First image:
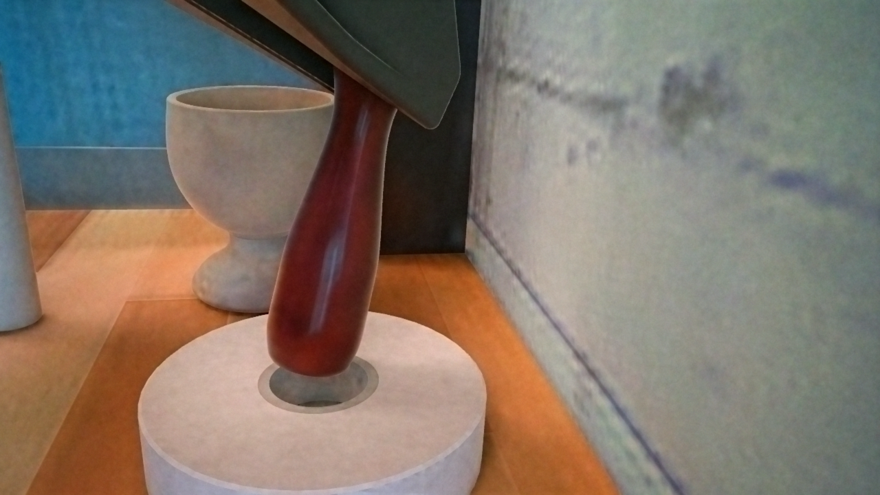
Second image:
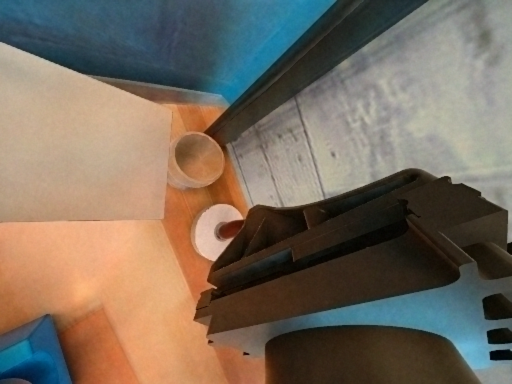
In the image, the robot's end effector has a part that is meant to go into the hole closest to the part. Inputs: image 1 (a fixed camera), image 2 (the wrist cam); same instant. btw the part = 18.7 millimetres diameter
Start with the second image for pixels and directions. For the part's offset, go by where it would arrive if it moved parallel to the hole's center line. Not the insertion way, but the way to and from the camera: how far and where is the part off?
2.0 mm too close to the camera
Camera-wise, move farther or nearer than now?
Farther
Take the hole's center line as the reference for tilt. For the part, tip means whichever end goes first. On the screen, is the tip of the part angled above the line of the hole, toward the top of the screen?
No
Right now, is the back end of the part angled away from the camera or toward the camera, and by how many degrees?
Away from the camera, 6 degrees
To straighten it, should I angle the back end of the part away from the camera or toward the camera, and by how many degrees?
Toward the camera, 6 degrees
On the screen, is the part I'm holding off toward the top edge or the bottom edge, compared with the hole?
bottom
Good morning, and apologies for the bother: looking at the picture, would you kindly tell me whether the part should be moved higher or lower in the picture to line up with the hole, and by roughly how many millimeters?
Higher, by 0.8 mm
